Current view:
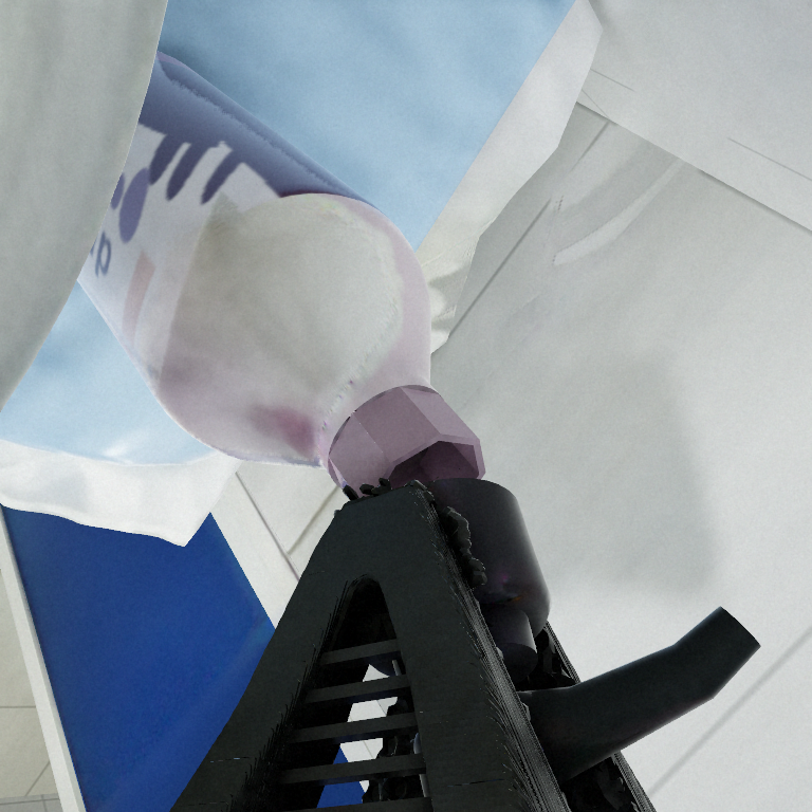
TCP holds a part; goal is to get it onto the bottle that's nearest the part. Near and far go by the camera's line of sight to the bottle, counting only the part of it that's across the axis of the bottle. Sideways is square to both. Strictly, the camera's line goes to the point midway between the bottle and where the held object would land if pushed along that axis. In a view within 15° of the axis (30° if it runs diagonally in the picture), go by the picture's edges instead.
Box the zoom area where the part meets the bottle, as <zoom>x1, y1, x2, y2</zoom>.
<zoom>180, 350, 540, 710</zoom>
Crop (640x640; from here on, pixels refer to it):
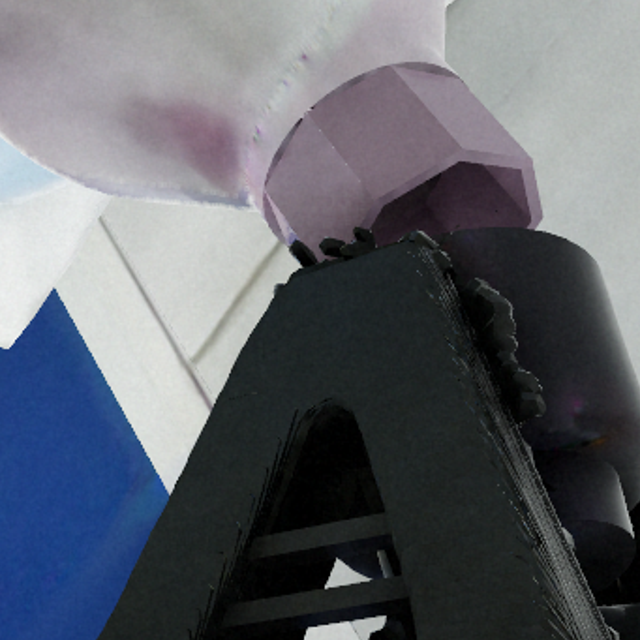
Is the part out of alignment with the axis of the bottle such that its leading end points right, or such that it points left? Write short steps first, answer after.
Leading end at x=444, y=327
10 mm back along its center line: x=471, y=422
If it were straight, that would be at x=502, y=404
The difference has a component of 35.6 px left
At about 11.38 px/mm, that's 35.6 / 11.38 = 3.1 mm
Its rear end leans asin(3.1 / 10) = 18° that way, so its leading end points right
Final answer: Right
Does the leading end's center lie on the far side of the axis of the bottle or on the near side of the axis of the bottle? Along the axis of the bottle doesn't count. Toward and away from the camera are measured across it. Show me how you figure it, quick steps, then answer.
Leading end at x=444, y=327, bottle at x=440, y=246
Gap along the axis ≈ 11.2 mm
Pushed straight on, it lands at x=384, y=249
Its miss has a component of 32.5 px to the near side
Scale that way ≈ 5.9 px/mm
Offset = 32.5 / 5.9 = 5.5 mm
Final answer: Near side
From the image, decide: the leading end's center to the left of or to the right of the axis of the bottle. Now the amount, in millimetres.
4.5 mm left
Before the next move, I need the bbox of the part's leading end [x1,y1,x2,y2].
[281, 226, 604, 415]
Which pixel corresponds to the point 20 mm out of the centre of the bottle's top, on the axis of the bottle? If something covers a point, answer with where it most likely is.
x=552, y=387
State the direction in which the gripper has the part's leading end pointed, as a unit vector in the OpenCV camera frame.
[-0.22, -0.74, 0.63]
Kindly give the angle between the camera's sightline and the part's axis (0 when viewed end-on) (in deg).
60
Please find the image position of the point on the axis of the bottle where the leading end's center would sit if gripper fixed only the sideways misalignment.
x=500, y=322
